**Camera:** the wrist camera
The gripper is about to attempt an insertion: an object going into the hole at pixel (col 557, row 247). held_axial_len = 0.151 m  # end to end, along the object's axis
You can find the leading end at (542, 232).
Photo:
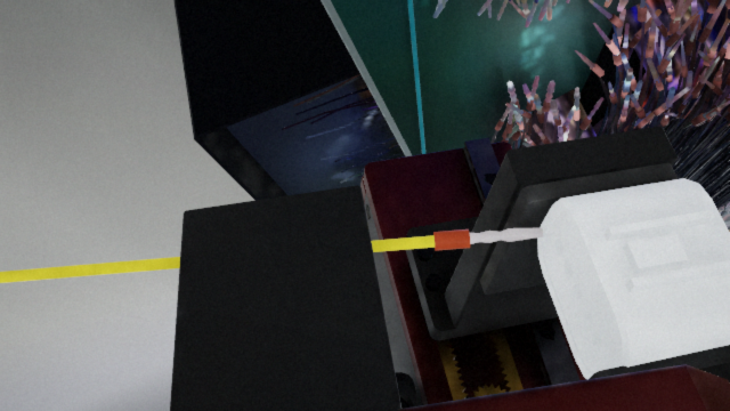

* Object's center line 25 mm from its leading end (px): (389, 245)
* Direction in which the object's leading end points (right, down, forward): [1.00, -0.08, -0.03]
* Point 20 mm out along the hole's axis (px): (439, 268)
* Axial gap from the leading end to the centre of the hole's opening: 1.5 mm
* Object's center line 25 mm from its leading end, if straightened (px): (394, 257)
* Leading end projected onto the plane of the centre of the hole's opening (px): (550, 230)
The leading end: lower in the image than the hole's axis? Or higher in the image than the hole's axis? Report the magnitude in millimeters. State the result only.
2.9 mm higher
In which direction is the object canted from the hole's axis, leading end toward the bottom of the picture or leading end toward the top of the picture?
Down
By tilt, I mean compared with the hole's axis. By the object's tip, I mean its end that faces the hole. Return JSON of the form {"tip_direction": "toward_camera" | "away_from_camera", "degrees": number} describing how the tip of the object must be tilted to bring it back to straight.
{"tip_direction": "away_from_camera", "degrees": 12}
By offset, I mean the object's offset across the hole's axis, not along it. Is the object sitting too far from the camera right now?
Yes
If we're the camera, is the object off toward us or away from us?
away from us
